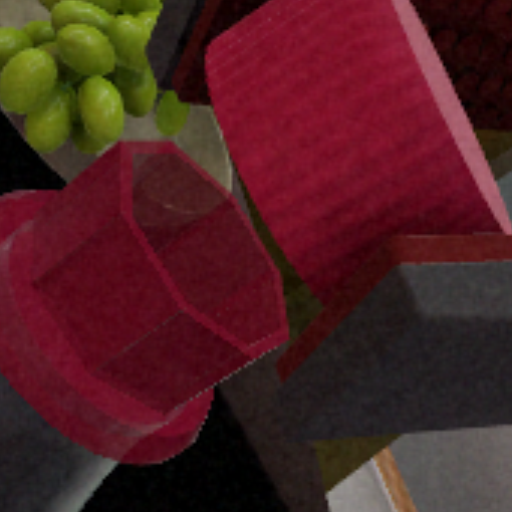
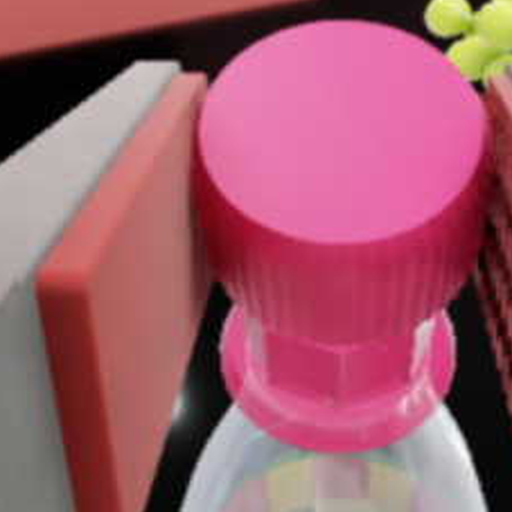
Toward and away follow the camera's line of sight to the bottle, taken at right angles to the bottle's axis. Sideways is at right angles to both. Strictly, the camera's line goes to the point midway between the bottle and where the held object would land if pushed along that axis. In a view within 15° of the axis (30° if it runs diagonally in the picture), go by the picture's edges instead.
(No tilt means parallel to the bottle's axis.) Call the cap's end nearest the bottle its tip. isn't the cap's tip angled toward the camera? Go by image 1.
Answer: yes
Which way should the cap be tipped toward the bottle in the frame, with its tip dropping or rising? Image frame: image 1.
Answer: dropping
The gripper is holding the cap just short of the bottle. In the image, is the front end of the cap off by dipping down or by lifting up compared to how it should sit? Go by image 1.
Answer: up
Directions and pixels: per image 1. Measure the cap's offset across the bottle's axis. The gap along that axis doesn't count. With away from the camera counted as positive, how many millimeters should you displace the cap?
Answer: -2 mm
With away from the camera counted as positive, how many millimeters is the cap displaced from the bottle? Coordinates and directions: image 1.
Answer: 2 mm
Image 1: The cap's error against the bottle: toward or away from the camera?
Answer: Away
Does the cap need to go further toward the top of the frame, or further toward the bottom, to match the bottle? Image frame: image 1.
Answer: Further toward the top
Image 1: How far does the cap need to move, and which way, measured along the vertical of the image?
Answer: 1 mm toward the top
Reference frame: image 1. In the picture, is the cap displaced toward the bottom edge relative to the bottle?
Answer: Yes
